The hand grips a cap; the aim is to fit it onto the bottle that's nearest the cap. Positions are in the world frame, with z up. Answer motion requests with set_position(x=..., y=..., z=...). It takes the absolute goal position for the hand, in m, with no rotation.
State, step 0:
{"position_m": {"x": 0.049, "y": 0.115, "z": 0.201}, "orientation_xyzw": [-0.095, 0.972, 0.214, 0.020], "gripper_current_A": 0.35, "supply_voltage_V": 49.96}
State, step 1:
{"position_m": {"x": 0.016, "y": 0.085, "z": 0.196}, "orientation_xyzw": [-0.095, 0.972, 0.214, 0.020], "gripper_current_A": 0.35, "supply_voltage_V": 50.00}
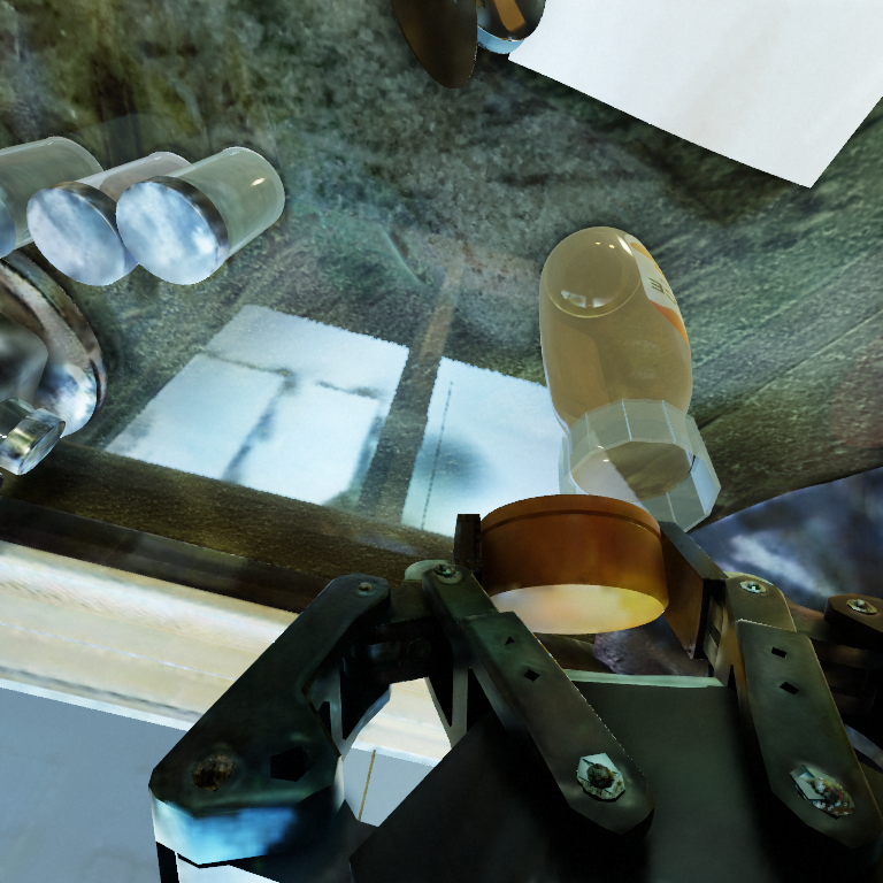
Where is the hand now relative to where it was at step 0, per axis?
{"x": -0.033, "y": -0.030, "z": -0.005}
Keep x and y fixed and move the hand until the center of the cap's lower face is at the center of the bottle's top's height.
set_position(x=0.016, y=0.085, z=0.181)
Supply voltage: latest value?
50.00 V
